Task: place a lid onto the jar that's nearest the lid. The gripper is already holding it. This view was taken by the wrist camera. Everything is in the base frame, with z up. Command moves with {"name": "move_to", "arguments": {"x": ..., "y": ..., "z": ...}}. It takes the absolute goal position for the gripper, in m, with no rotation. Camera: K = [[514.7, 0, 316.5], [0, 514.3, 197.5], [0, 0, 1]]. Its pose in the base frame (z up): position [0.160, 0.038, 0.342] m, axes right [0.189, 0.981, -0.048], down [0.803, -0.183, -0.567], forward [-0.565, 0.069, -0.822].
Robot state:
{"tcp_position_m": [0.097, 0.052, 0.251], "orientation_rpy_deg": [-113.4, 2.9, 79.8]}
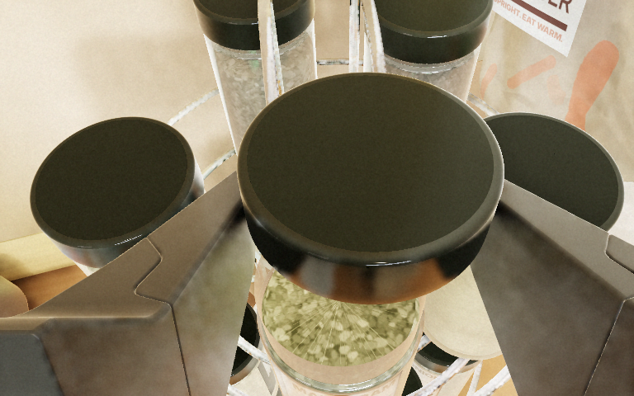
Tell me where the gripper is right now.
[0.097, 0.052, 0.251]

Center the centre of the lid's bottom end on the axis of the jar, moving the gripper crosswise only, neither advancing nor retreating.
{"name": "move_to", "arguments": {"x": 0.098, "y": 0.046, "z": 0.251}}

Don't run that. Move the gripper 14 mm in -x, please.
{"name": "move_to", "arguments": {"x": 0.083, "y": 0.052, "z": 0.251}}
